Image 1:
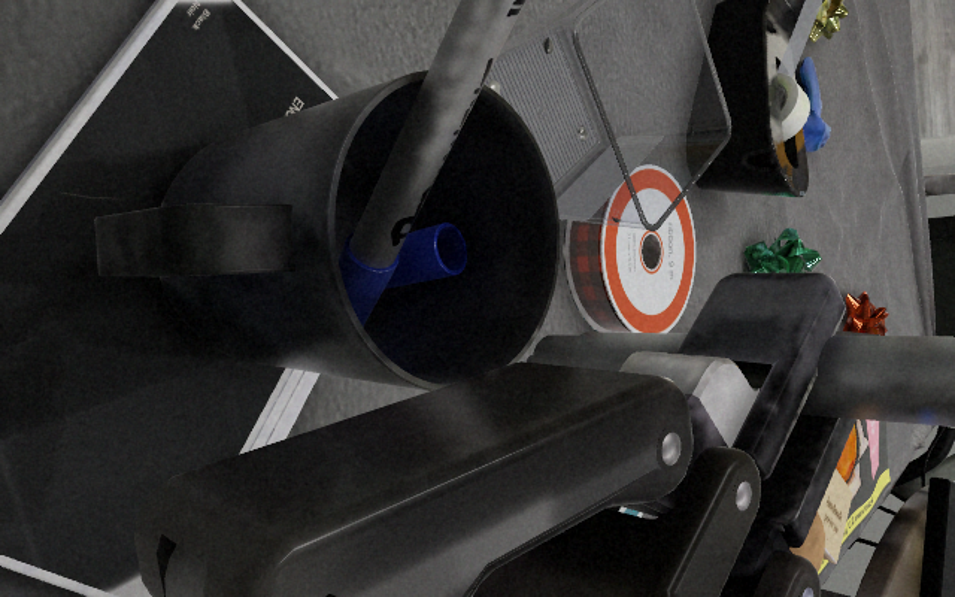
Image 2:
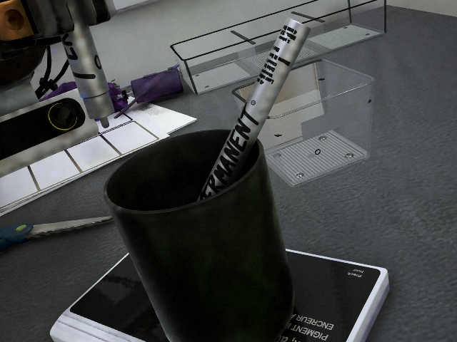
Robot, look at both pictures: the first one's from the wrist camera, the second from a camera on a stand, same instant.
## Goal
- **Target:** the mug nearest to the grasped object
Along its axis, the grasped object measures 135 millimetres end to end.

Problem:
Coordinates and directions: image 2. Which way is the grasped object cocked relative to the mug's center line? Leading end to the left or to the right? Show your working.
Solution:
Leading end at (106, 128)
30 mm back along its center line: (86, 68)
If it were straight, that would be at (83, 70)
The difference has a component of 3.3 px to the right
At about 2.19 px/mm, that's 3.3 / 2.19 = 1.5 mm
Its rear end leans asin(1.5 / 30) = 3° that way, so its leading end points to the left
=> left
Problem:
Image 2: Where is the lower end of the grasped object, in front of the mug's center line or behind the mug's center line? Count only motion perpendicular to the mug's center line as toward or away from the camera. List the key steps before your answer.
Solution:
Image 2: leading end at (106, 128), mug at (182, 165)
Image 1: leading end at (528, 362), mug at (461, 232)
Let g be the gap along the axis, d the offset away from image 2's camera, and s the offset to the right in image 2
s ≈ -28.8 mm
In image 2 it looks 29.1 mm out along the axis: 0.91 g + 0.42 d + 0.03 s = 29.1
In image 1 it looks 12.9 mm out along the axis: 0.7 g - 0.7 d - 0.13 s = 12.9
Solving: g = 26.7 mm, d = 13.6 mm
=> behind
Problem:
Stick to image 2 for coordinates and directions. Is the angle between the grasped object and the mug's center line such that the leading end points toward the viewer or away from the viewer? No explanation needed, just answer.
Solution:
toward
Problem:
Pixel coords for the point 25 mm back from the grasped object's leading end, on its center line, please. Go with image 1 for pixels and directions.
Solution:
(615, 366)
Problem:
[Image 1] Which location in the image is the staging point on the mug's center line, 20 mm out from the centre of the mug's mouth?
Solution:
(519, 227)
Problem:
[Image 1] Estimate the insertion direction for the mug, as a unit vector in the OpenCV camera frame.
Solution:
[-0.71, 0.00, 0.70]
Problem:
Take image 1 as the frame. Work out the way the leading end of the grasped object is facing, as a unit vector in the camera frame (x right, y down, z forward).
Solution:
[-0.66, 0.03, 0.75]
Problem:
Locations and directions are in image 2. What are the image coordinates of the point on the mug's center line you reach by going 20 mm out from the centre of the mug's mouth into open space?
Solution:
(170, 129)
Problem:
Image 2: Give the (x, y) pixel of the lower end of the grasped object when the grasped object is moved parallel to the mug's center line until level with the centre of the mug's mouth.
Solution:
(124, 174)
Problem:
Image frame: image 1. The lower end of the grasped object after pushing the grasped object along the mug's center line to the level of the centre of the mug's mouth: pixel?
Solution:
(448, 355)
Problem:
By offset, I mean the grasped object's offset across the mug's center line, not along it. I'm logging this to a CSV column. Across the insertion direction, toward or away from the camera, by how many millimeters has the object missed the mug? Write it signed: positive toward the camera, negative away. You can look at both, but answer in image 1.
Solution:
4.6
